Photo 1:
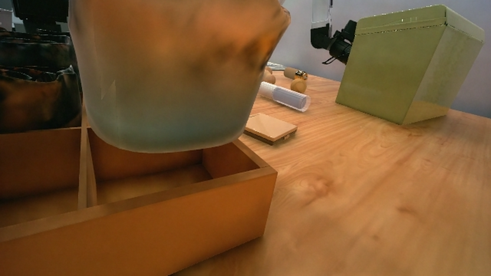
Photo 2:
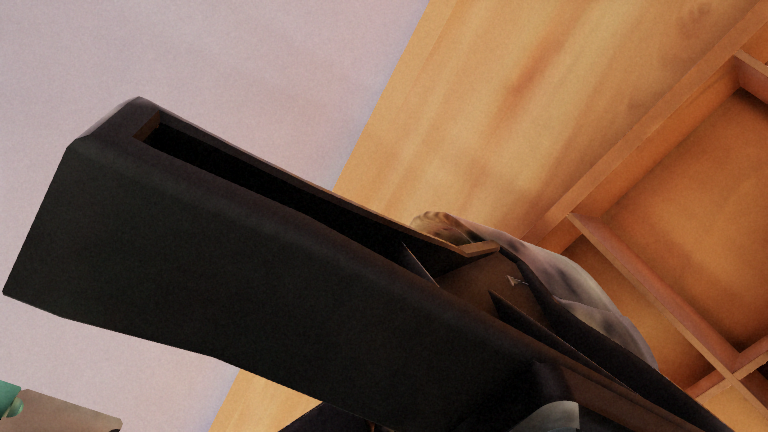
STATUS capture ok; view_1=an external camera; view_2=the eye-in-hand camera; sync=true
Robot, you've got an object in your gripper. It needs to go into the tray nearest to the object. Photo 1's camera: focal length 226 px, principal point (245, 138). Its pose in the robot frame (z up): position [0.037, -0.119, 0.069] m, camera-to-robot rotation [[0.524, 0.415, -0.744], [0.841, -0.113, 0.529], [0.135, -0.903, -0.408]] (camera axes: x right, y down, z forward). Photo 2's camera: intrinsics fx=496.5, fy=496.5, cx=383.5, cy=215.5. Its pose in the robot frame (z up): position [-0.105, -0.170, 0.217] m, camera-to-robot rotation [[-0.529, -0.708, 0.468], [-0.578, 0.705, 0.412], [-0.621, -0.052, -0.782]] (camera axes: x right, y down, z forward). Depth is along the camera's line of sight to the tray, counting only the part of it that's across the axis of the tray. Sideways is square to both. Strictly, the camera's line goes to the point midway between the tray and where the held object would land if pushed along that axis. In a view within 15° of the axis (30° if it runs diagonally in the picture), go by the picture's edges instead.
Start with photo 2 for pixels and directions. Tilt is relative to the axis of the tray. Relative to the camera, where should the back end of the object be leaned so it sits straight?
Toward the camera

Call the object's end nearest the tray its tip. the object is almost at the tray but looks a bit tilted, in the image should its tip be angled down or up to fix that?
its tip should be angled up.

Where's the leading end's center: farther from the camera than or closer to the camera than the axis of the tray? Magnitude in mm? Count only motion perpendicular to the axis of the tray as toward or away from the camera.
farther, 0.4 mm
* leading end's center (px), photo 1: (168, 102)
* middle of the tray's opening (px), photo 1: (168, 146)
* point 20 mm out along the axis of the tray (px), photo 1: (168, 115)
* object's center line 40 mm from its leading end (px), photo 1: (176, 26)
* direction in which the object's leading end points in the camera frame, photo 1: [-0.29, 0.75, 0.60]
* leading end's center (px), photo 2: (536, 363)
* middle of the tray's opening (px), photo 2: (562, 351)
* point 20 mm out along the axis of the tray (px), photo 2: (545, 359)
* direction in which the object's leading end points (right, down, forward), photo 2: [0.75, 0.24, 0.61]
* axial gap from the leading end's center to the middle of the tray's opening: 28.0 mm
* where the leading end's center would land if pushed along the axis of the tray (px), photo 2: (561, 351)
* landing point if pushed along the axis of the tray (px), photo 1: (168, 146)

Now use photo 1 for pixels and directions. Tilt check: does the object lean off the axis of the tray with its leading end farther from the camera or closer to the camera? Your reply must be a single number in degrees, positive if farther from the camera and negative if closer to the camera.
16
